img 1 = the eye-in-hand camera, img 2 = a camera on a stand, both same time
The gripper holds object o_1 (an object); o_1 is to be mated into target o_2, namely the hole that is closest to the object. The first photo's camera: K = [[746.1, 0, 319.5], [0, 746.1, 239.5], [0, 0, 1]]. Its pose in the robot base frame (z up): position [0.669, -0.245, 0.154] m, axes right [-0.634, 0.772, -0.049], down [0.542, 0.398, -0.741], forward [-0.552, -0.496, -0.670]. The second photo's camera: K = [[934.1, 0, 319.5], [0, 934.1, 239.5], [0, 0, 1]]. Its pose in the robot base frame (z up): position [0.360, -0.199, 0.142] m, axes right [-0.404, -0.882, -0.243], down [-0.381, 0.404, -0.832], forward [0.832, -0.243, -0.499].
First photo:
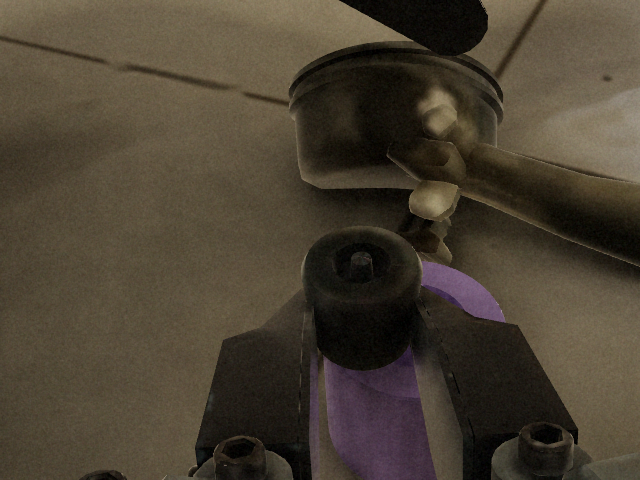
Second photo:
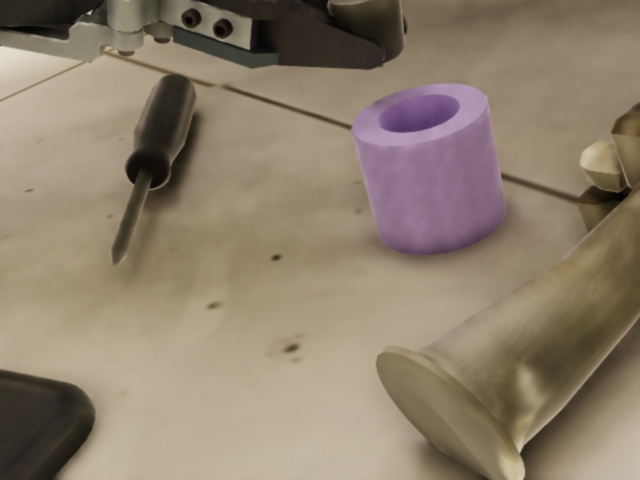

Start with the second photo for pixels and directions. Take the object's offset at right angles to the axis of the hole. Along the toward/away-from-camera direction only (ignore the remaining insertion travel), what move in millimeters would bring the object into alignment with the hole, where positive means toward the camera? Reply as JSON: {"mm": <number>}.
{"mm": 16.6}
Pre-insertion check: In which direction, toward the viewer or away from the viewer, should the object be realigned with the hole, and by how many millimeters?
Toward the viewer, 16.6 mm
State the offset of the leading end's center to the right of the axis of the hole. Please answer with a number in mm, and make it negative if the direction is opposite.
-8.2
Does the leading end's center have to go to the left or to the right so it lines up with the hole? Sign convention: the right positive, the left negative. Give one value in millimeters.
8.2
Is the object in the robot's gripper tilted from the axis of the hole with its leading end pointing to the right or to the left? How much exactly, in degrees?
0 degrees
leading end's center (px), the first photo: [362, 336]
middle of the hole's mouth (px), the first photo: [413, 322]
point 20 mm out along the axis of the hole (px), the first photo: [416, 253]
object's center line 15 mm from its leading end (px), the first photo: [361, 278]
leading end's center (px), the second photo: [375, 55]
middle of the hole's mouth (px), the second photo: [418, 113]
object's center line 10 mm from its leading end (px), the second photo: [368, 22]
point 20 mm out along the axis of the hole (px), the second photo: [404, 46]
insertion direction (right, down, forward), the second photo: [0.24, 0.83, 0.50]
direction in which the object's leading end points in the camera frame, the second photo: [0.24, 0.83, 0.50]
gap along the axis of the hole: 13.4 mm
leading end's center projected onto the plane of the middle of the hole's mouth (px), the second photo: [385, 97]
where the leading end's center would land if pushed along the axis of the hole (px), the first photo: [363, 381]
